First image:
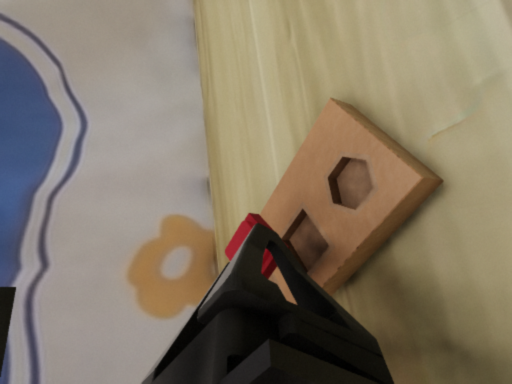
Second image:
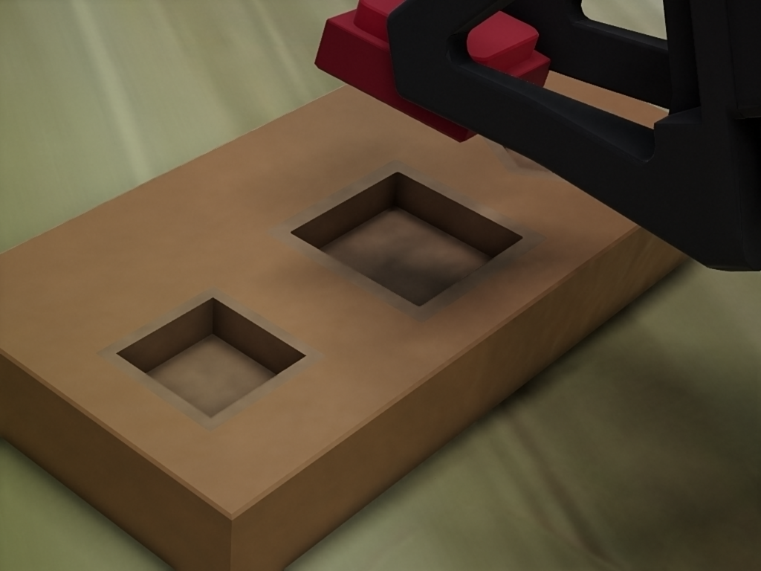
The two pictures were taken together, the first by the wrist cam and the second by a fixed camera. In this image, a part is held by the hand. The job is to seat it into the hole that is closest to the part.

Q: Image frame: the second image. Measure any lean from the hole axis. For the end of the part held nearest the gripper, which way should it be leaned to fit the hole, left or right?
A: left

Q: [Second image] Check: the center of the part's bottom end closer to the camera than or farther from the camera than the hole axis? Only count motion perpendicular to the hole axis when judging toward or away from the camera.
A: Closer

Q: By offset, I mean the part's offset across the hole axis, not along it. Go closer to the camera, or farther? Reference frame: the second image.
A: Farther.

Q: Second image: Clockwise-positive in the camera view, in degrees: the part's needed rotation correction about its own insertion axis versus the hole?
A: 9°

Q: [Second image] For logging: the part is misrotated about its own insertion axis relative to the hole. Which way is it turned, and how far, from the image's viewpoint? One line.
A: counterclockwise 9 degrees

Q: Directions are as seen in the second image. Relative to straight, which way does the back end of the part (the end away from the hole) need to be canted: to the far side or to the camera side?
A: Camera side

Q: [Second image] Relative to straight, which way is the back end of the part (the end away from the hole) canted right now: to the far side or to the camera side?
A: Far side
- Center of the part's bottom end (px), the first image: x=260, y=250
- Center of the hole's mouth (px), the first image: x=302, y=242
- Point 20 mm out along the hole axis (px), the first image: x=280, y=244
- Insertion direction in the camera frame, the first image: [0.82, 0.06, 0.57]
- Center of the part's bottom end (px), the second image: x=428, y=85
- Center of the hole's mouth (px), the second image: x=407, y=234
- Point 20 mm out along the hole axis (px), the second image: x=417, y=148
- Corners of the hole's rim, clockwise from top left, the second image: x=289, y=232, x=397, y=171, x=524, y=237, x=419, y=307
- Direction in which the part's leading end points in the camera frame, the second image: [-0.28, 0.82, 0.50]
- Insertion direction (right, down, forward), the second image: [-0.08, 0.80, 0.59]
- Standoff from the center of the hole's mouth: 35 mm
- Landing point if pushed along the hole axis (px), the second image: x=410, y=243
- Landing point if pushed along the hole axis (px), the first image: x=303, y=247
